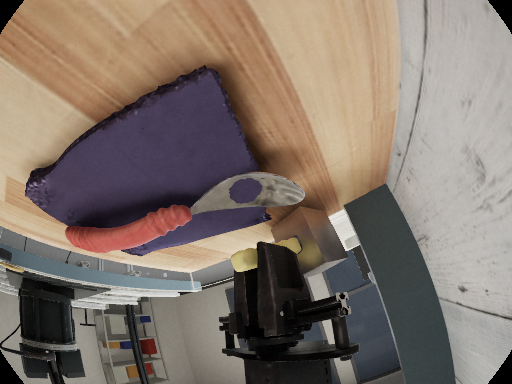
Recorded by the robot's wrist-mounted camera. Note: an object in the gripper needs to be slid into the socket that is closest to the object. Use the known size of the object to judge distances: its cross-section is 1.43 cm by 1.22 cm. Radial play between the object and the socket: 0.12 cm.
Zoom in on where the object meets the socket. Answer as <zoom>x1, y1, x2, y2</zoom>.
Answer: <zoom>220, 190, 320, 290</zoom>
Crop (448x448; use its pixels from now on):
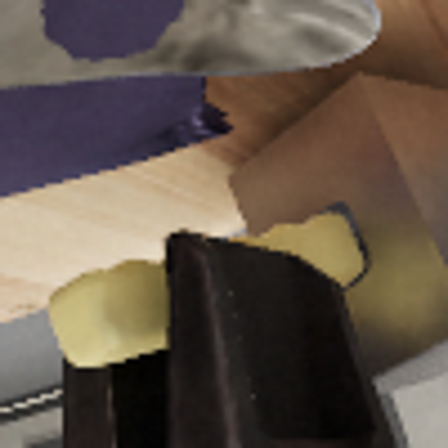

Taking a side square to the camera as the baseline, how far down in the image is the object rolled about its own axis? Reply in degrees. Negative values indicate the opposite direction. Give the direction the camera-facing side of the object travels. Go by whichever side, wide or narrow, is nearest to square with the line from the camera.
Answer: -12.8

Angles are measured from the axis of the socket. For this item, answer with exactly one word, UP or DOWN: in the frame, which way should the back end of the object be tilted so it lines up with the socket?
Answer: UP

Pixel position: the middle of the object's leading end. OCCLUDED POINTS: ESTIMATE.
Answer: (331, 255)

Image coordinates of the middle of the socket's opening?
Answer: (326, 255)

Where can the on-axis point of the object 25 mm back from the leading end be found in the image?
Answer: (231, 282)

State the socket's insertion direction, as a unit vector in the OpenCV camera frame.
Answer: [0.74, 0.17, 0.65]

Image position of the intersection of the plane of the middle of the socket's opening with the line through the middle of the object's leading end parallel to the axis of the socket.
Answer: (337, 255)

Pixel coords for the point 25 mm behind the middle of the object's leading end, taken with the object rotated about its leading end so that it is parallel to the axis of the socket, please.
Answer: (227, 259)
